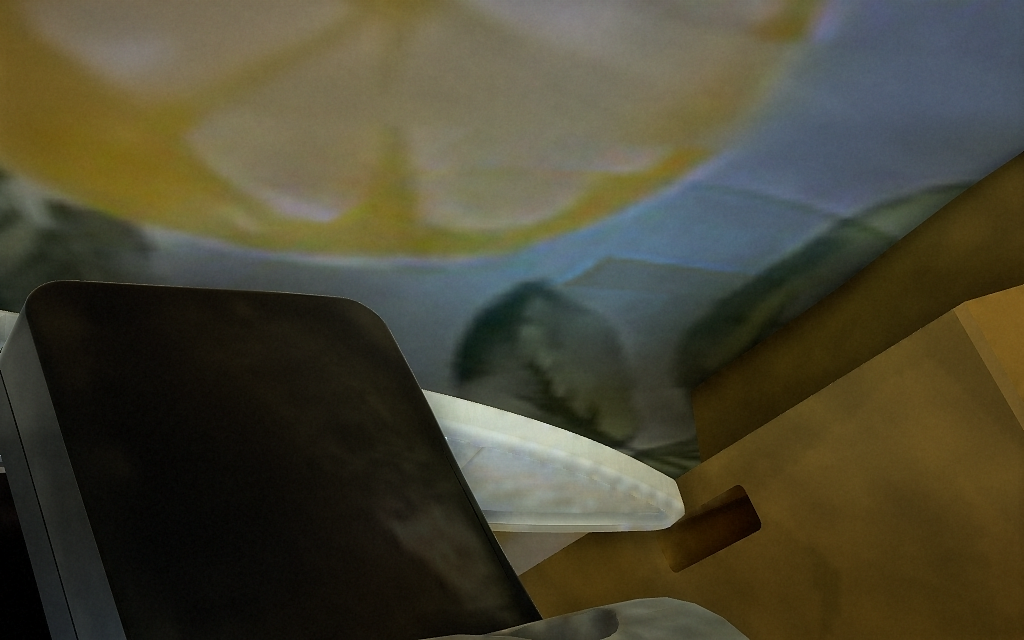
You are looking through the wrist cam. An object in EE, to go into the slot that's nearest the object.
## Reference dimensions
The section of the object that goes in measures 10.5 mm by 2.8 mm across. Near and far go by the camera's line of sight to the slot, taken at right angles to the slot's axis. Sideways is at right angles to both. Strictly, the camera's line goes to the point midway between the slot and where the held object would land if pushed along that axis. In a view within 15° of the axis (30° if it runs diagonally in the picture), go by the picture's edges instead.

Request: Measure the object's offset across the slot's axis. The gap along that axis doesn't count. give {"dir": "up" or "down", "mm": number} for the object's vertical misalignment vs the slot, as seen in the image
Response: {"dir": "up", "mm": 3}
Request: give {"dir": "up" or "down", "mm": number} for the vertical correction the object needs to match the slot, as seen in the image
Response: {"dir": "down", "mm": 3}
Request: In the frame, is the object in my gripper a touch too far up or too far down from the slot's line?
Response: up
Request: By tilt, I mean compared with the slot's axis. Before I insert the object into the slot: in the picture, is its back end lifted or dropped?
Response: Lifted
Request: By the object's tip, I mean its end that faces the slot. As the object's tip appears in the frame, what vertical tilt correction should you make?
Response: Tip tilted up
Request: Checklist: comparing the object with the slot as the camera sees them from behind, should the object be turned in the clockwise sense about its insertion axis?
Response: Yes
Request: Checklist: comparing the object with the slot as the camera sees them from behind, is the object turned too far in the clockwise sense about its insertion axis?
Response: No
